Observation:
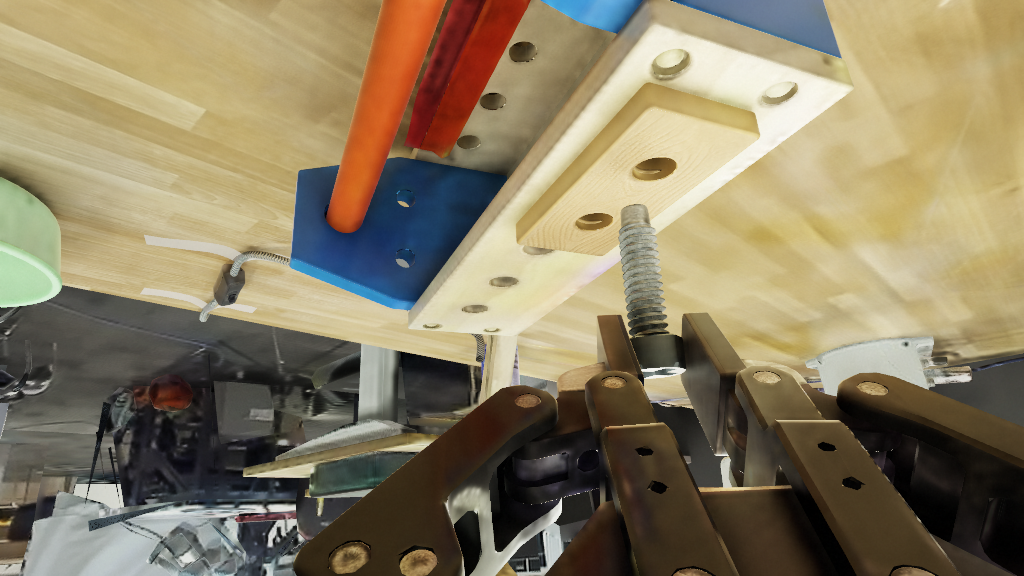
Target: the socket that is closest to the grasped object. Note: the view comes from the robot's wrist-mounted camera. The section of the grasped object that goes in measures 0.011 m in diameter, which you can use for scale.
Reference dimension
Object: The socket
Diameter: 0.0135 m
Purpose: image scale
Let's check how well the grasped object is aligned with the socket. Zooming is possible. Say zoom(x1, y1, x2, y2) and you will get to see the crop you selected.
zoom(530, 110, 760, 340)
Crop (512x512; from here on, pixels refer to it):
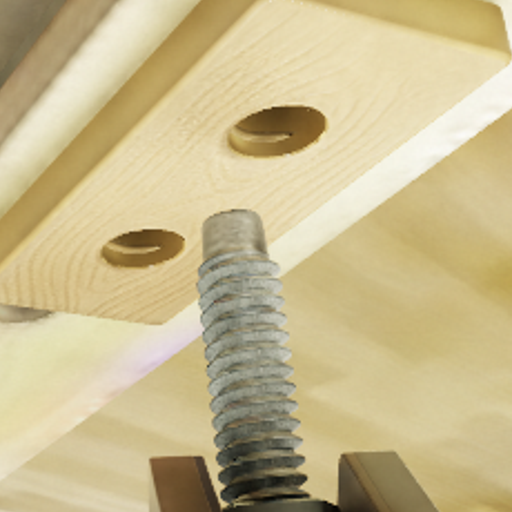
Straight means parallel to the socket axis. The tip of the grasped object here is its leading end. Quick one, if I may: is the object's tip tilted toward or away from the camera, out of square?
Toward
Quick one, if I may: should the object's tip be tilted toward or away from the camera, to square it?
Away
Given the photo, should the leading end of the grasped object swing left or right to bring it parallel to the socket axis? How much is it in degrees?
left, 1°
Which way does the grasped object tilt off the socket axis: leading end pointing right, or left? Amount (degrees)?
right, 1°
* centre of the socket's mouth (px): (277, 133)
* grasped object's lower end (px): (231, 220)
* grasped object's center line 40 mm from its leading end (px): (265, 502)
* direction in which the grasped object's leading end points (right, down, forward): [-0.05, -0.95, 0.31]
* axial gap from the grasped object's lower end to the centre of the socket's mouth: 12.4 mm
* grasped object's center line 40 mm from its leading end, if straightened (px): (271, 497)
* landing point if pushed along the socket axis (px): (219, 142)
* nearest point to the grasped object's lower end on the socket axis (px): (290, 211)
